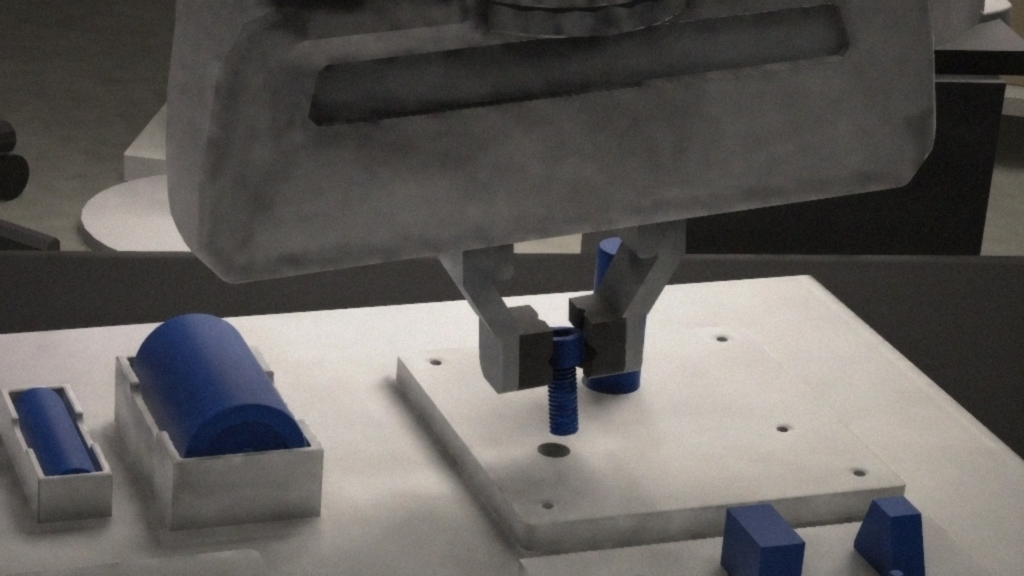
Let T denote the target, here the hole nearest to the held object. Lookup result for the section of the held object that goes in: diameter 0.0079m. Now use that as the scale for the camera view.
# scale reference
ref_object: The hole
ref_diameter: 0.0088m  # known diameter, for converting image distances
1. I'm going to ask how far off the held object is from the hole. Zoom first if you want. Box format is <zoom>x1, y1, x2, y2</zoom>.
<zoom>470, 310, 670, 510</zoom>
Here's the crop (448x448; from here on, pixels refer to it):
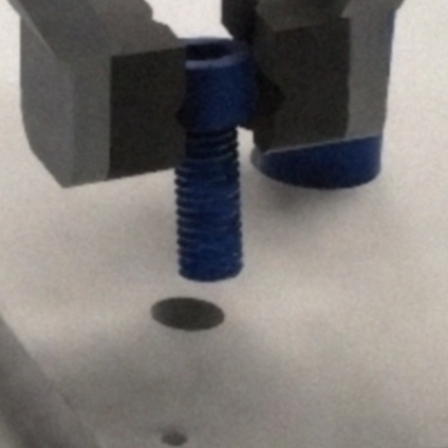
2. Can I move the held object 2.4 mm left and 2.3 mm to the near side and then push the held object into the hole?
Not yet. Tilt the held object's upper end 7.1 degrees right and 4.9 degrees to the near side, pivoting on its lower end. Then make that move, and slide it straight in.
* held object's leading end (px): (210, 272)
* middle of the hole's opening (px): (187, 313)
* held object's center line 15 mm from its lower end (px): (206, 153)
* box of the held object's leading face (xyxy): [178, 260, 243, 283]
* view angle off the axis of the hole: 64.1 degrees
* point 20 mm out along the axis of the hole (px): (200, 161)
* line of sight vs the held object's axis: 69.6 degrees
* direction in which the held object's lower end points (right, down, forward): [0.04, 0.95, 0.30]
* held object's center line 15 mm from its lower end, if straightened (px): (221, 158)
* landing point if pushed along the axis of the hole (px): (207, 306)
